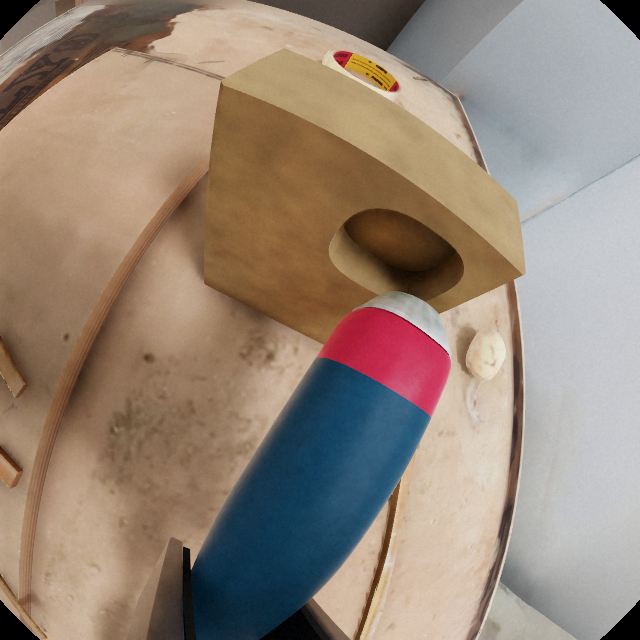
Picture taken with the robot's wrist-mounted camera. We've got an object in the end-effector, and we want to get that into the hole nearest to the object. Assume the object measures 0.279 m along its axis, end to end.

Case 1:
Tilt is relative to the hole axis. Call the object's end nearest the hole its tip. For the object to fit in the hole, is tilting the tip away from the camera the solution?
Yes

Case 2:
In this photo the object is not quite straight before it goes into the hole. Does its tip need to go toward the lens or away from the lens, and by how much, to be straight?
Away from the lens, 6°

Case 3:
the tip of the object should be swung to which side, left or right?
left

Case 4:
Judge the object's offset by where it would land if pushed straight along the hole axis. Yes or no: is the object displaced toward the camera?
No

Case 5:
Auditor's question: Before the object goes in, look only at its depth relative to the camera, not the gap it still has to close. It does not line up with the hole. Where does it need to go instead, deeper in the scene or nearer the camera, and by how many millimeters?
Nearer the camera, 8.3 mm

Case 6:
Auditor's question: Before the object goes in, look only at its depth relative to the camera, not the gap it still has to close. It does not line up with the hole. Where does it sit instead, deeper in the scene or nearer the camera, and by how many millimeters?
Deeper in the scene, 8.3 mm

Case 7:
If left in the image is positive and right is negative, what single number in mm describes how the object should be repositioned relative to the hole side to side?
+7.9 mm

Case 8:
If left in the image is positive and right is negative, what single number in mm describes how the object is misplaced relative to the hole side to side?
-7.9 mm

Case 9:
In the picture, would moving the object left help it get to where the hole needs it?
Yes
